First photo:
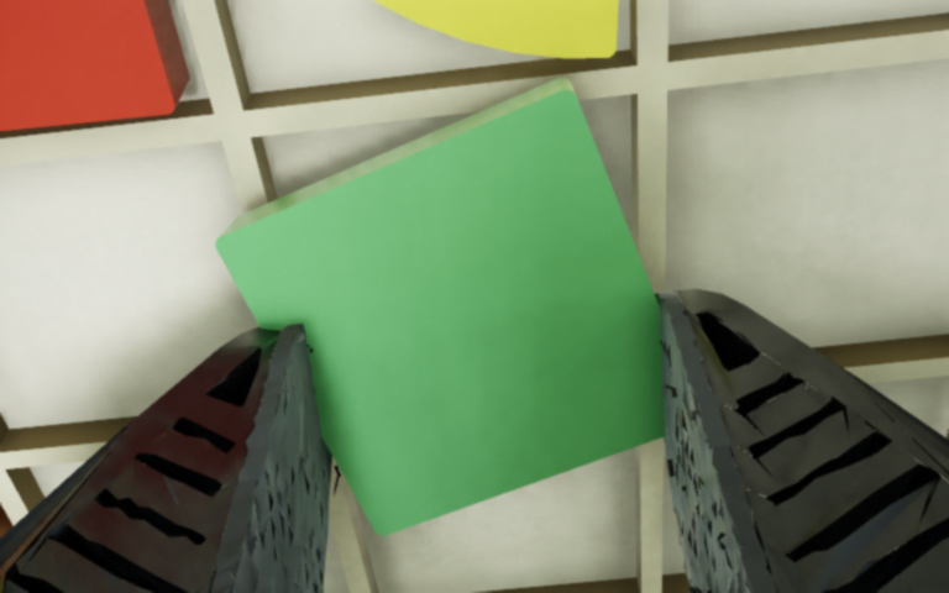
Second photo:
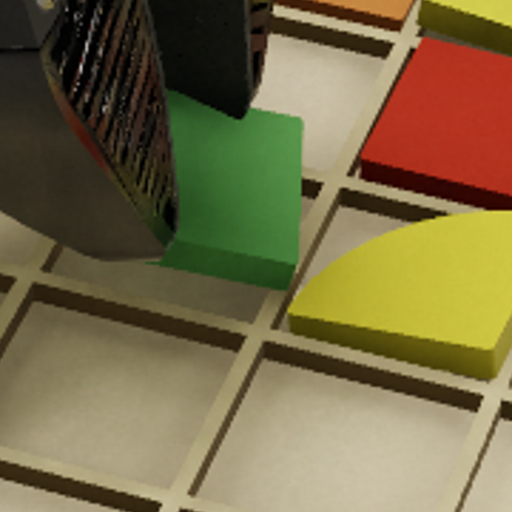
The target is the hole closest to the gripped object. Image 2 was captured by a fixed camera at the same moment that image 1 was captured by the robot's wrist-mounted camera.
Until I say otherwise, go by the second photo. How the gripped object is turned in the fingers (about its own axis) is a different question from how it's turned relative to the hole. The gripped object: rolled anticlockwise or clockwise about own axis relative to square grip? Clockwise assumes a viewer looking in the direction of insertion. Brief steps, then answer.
Across its leading end, its midline runs from [83, 174] to [291, 217]
Square in the fingers, that would run from [90, 152] to [285, 239]
So it's rolled about 18° anticlockwise
Final answer: Anticlockwise
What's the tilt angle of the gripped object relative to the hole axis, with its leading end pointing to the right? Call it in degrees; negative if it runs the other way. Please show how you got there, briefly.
Leading end at [187, 195]
10 mm back along its center line: [207, 138]
If it were straight, that would be at [188, 133]
The difference has a component of 18.6 px to the right
At about 8.21 px/mm, that's 18.6 / 8.21 = 2.3 mm
Its rear end leans asin(2.3 / 10) = 13° that way, so its leading end points to the left
Final answer: -13
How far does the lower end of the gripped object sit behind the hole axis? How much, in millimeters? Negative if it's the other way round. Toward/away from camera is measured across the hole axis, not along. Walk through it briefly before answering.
The second photo: leading end at [187, 195], hole at [183, 226]
The first photo: leading end at [468, 308], hole at [463, 274]
Let g be the gap along the axis, d the offset away from the second photo's camera, and s the offset to the right in the second photo
s ≈ 0.4 mm
In the second photo it looks 3.8 mm out along the axis: 0.75 g + 0.66 d = 3.8
In the first photo it looks 0.2 mm across the axis (right is positive): -0.91 d - 0.41 s = 0.2
Solving: g = 5.4 mm, d = -0.4 mm
Final answer: -0.4
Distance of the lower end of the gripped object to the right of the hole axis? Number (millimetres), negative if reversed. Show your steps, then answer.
Leading end at [187, 195], hole at [183, 226]
Gap along the axis ≈ 5.4 mm
Pushed straight in, it lands at [187, 228]
Its miss has a component of 3.4 px to the right
Scale that way ≈ 8.04 px/mm
Offset = 3.4 / 8.04 = 0.4 mm
Final answer: 0.4
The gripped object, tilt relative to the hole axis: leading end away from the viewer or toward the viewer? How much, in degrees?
3° away
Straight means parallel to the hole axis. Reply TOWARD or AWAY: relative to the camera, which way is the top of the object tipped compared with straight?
TOWARD
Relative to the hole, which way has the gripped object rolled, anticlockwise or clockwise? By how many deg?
17° anticlockwise
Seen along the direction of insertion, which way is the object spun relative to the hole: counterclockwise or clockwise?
It's spun counterclockwise.
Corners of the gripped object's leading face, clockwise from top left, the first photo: [229, 219], [567, 74], [692, 391], [385, 502]
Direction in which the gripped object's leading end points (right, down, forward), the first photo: [0.02, -0.37, 0.93]
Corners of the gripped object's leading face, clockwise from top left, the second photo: [90, 102], [293, 145], [288, 292], [76, 248]
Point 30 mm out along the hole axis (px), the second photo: [186, 37]
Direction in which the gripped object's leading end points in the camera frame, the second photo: [-0.23, 0.70, 0.67]
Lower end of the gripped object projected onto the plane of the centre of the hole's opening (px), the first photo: [466, 268]
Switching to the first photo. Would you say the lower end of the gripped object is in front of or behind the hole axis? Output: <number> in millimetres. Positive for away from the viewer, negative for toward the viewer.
-0.6
